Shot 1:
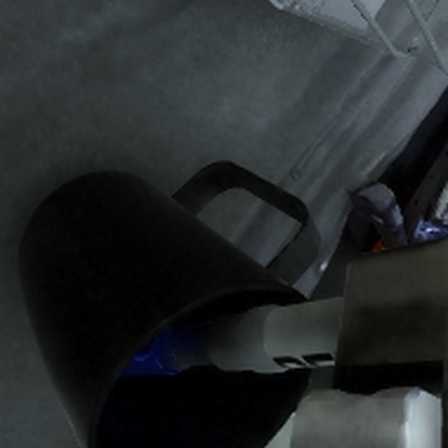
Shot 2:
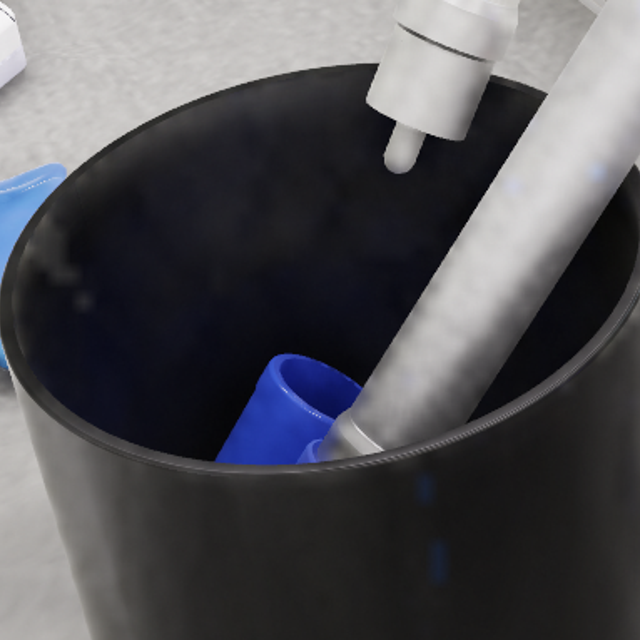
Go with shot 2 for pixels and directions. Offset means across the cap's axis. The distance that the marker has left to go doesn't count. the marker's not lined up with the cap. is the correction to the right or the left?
to the right
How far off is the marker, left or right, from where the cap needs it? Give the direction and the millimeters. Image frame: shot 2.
7.6 mm left
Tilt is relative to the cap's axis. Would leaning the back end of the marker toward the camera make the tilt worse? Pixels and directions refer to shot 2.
No
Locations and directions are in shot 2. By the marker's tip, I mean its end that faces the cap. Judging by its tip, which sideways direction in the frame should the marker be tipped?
Left
